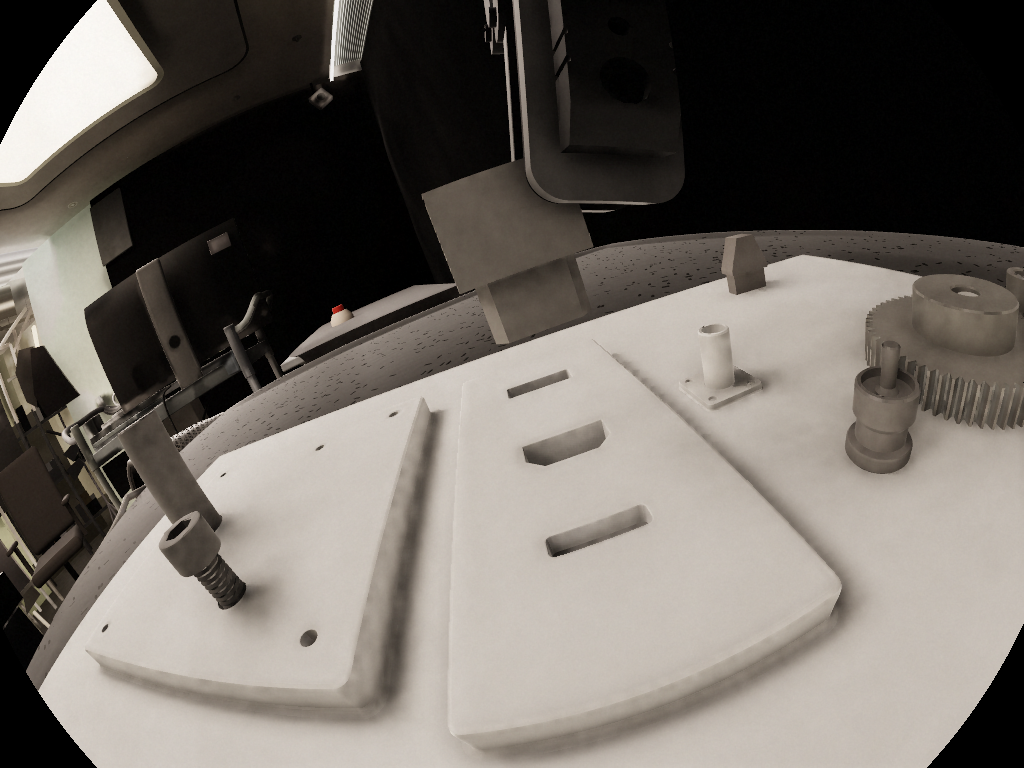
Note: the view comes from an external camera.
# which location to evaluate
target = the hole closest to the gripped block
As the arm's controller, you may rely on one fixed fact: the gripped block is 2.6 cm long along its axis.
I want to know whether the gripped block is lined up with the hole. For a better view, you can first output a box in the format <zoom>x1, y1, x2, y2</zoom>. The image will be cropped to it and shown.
<zoom>390, 60, 900, 570</zoom>
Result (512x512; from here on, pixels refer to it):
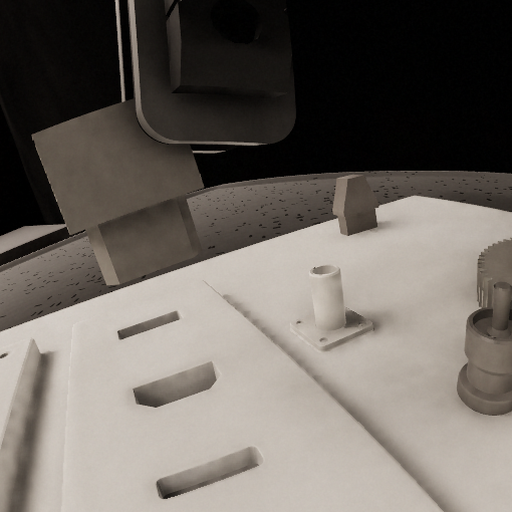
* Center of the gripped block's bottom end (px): [153, 265]
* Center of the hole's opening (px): [177, 385]
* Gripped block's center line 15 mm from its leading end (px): [122, 179]
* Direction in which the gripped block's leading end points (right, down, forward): [0.34, 0.87, 0.36]
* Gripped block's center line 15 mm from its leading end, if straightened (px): [124, 178]
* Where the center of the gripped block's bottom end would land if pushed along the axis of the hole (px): [193, 400]
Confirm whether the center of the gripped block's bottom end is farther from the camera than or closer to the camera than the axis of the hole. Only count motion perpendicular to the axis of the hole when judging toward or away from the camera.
Closer
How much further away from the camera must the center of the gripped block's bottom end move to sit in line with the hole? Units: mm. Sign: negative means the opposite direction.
+7
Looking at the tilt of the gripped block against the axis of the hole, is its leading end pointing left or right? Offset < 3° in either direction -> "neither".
neither
